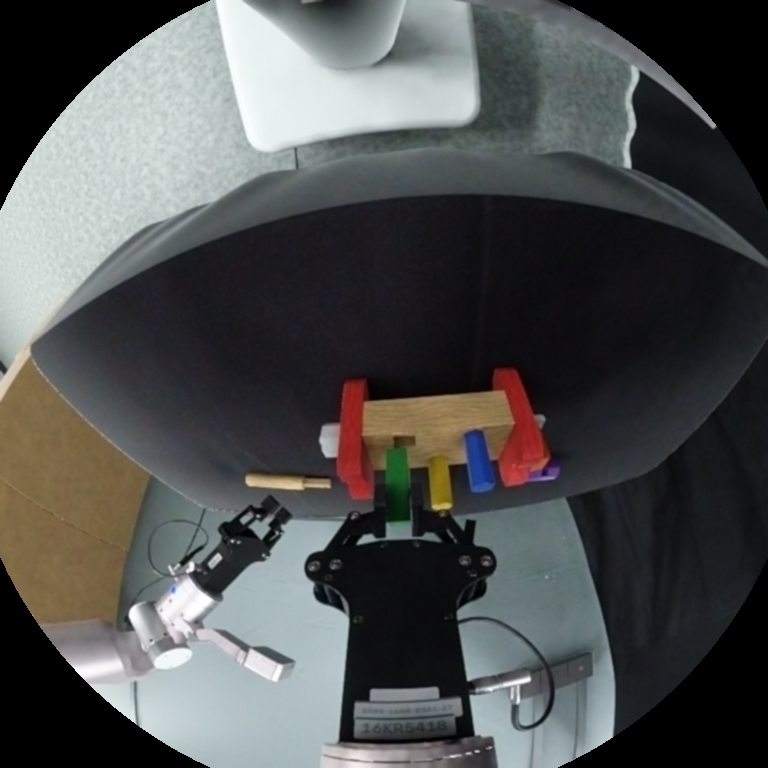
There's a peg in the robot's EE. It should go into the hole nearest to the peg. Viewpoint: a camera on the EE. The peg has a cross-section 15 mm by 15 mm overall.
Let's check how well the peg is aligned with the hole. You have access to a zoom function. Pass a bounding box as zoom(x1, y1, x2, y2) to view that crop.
zoom(340, 420, 460, 540)
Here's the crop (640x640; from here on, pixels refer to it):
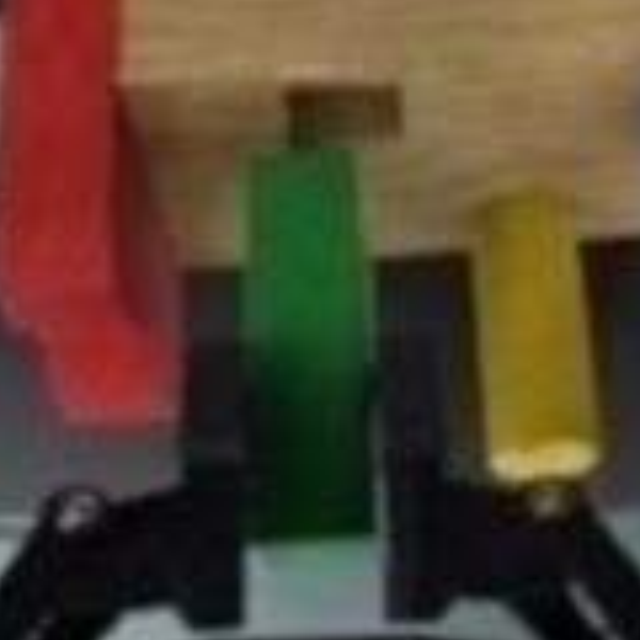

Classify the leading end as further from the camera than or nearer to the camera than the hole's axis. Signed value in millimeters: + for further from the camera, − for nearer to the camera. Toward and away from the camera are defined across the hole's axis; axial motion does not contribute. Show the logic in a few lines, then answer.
Leading end at [306, 170], hole at [345, 116]
Gap along the axis ≈ 4.3 mm
Pushed straight in, it lands at [305, 142]
Its miss has a component of 23.9 px further from the camera
Scale that way ≈ 3.57 px/mm
Offset = 23.9 / 3.57 = 6.7 mm
Answer: 6.7

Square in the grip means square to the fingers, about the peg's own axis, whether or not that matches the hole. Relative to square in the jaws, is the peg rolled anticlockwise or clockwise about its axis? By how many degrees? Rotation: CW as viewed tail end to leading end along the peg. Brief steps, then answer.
Across its leading end, its midline runs from [252, 175] to [361, 164]
Square in the fingers, that would run from [251, 171] to [361, 168]
So it's rolled about 9° anticlockwise
Answer: Anticlockwise, 9°

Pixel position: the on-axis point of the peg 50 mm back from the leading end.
[317, 526]

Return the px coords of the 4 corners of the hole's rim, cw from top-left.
[283, 91], [402, 82], [405, 140], [292, 147]

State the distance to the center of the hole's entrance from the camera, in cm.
20.9 cm

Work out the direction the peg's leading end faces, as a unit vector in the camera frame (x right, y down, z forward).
[-0.01, -0.76, 0.65]

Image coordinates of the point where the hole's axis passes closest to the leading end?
[347, 144]
